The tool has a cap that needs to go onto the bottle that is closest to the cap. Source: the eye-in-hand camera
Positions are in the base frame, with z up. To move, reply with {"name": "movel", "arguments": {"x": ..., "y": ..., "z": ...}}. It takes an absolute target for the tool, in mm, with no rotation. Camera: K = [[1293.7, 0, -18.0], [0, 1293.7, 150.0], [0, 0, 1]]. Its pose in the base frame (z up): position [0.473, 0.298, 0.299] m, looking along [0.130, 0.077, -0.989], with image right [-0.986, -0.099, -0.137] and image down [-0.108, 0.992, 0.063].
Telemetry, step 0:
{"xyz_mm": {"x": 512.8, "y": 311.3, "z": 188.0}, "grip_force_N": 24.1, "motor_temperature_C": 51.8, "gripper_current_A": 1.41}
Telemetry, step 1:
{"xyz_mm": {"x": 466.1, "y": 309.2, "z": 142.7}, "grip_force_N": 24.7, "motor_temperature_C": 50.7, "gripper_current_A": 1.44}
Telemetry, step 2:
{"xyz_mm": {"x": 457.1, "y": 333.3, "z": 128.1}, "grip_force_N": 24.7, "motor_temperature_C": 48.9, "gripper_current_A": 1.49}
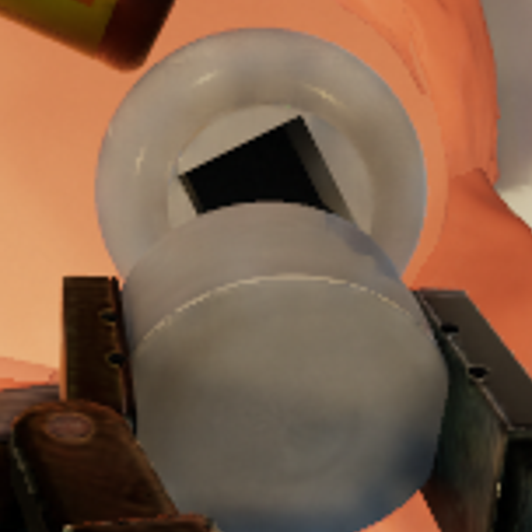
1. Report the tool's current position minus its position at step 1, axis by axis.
{"x": -9.0, "y": 24.1, "z": -14.6}

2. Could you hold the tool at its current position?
{"name": "movel", "arguments": {"x": 457.1, "y": 333.3, "z": 128.1}}
